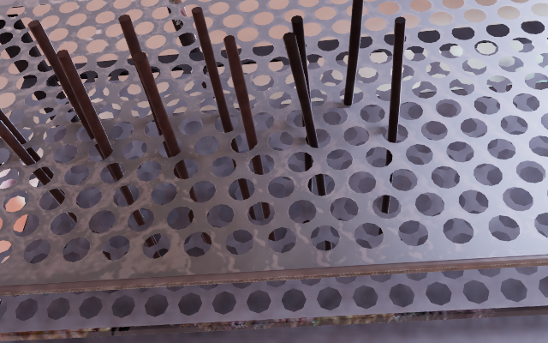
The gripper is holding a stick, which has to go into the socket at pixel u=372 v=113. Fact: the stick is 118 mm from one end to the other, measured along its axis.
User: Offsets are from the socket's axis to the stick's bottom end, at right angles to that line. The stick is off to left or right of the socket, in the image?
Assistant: Left
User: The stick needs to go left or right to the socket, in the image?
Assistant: Right
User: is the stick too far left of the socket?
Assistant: yes
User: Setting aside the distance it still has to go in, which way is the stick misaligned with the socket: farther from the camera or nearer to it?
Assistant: Farther
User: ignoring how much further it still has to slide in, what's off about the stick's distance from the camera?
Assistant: it's too far
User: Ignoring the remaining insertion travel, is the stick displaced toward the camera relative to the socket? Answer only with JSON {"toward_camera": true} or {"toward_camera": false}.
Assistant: {"toward_camera": false}
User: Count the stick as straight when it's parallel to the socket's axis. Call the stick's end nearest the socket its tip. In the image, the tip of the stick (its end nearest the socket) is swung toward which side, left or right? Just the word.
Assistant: left
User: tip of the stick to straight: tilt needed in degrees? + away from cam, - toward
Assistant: -3°
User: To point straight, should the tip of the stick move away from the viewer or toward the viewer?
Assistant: toward
